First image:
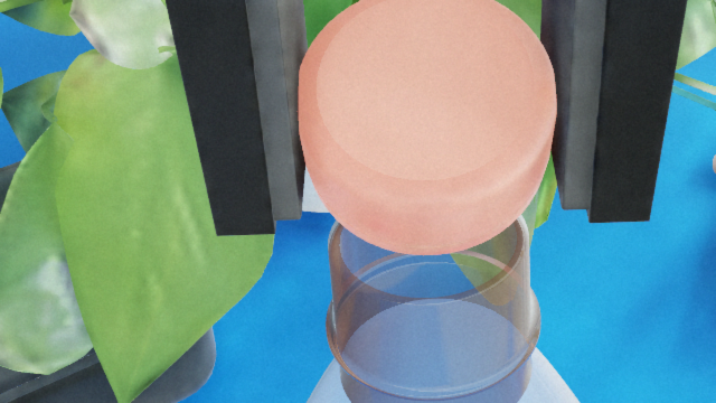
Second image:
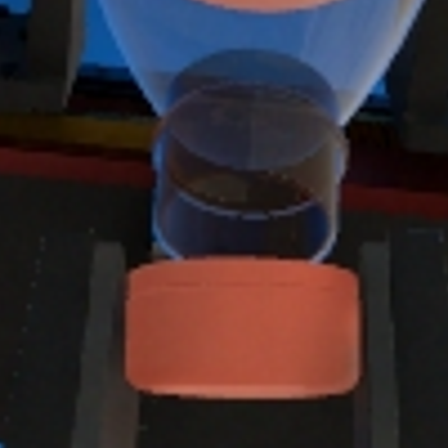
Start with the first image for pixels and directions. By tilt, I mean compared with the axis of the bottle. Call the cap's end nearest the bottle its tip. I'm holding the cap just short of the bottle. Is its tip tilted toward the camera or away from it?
Away from the camera.

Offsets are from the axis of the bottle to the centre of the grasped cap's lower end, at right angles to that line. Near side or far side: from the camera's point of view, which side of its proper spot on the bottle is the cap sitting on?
Far side
